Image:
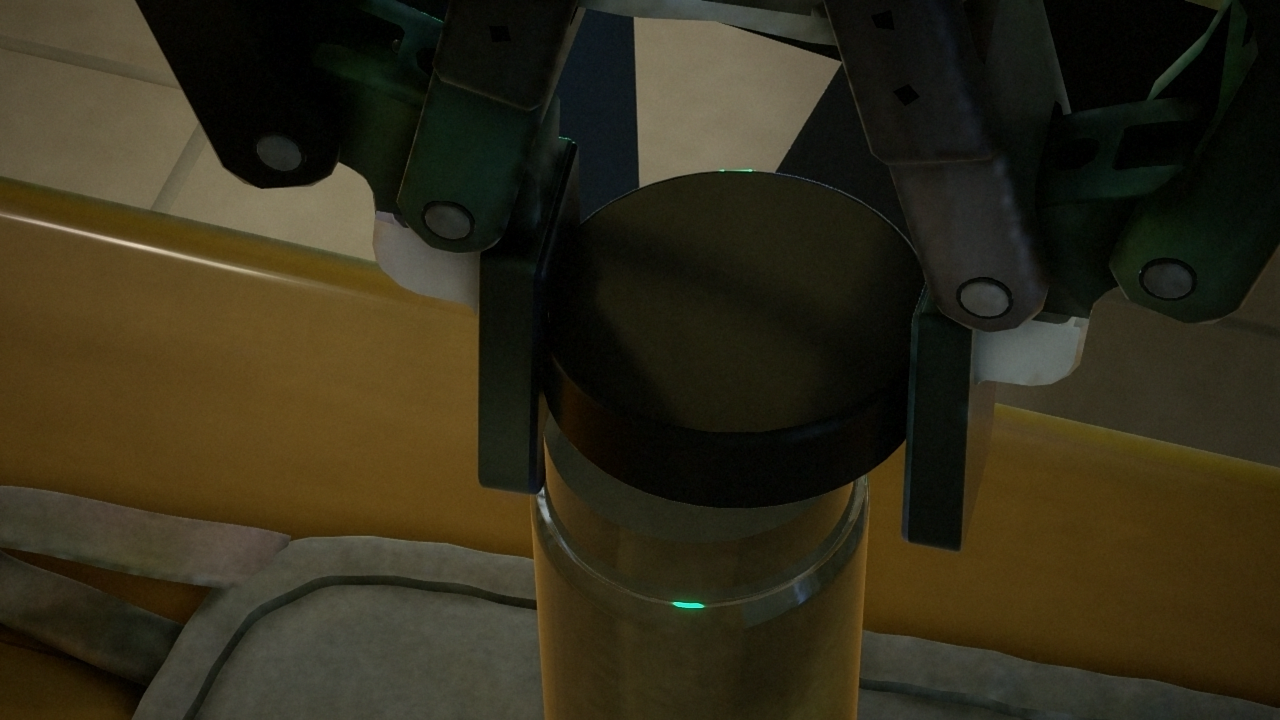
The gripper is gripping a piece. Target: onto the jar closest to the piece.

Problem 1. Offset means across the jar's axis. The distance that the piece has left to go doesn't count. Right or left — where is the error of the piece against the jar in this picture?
Right
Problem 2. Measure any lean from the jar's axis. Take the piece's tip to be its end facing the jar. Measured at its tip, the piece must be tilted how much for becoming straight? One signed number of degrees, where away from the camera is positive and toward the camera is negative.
+6°
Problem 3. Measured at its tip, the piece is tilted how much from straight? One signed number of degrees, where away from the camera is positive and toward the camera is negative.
-6°
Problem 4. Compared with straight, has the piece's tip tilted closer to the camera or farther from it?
Closer to the camera.
